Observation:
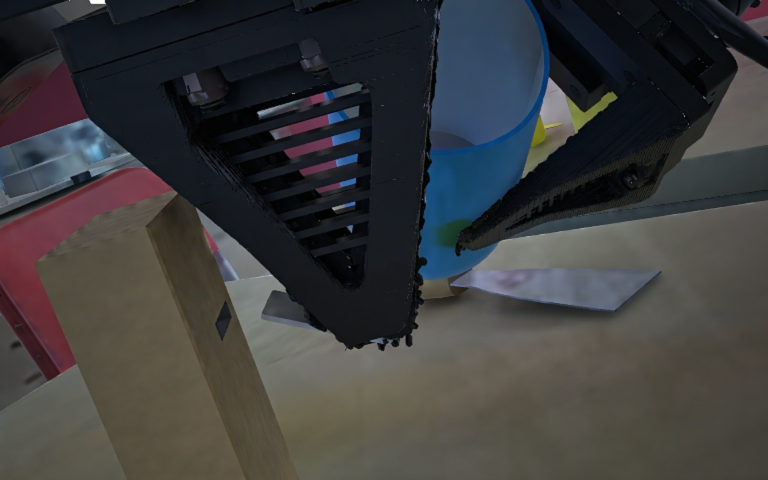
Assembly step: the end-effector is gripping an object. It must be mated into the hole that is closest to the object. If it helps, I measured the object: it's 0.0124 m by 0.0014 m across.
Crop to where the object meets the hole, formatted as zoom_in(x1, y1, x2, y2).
zoom_in(210, 220, 350, 360)
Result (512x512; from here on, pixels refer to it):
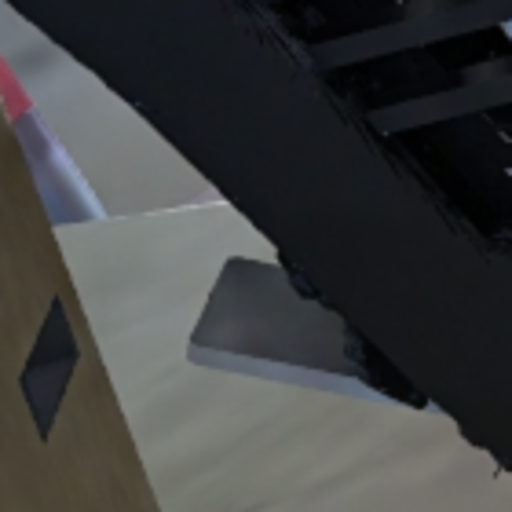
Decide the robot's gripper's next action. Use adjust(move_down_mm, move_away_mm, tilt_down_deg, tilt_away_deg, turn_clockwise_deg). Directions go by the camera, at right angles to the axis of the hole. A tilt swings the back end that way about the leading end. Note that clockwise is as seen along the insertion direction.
adjust(0.5, -1.4, -30, -3, 9)
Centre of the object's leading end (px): (205,306)
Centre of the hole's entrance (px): (50,366)
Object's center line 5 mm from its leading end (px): (284,323)
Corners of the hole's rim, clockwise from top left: (55,305), (75,355), (45,431), (24,377)
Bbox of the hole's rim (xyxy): [24, 305, 75, 431]
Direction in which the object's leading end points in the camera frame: [-0.98, -0.20, 0.00]
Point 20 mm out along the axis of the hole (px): (359,265)
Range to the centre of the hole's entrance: 21.2 cm
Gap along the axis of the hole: 10 mm
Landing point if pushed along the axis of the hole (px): (53,356)
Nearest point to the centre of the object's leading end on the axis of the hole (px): (203,316)
